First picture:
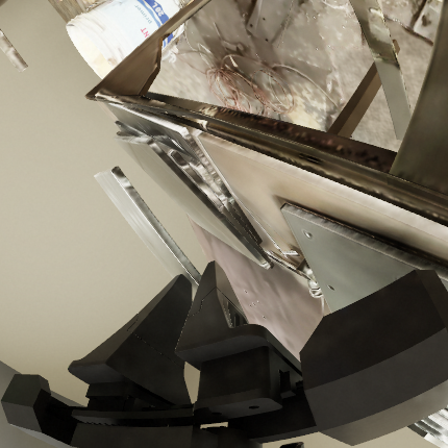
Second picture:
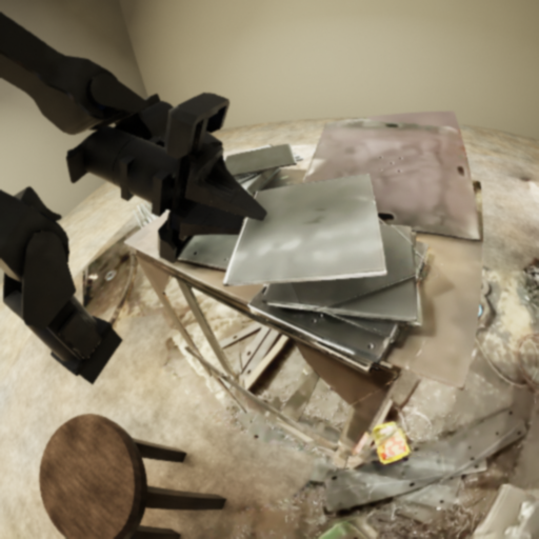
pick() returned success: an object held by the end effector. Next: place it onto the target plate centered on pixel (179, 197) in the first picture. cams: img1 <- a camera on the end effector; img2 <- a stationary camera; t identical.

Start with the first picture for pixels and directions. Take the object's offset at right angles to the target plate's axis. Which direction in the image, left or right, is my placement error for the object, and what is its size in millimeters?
Right, 14.2 mm
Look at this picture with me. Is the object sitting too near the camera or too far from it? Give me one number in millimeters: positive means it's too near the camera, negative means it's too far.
+32.4 mm
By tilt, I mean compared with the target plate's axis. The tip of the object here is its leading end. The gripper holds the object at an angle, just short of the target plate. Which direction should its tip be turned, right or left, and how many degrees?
Left, 7 degrees
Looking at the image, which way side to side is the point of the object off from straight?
Right
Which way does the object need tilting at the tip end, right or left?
Left
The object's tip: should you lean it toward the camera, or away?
toward
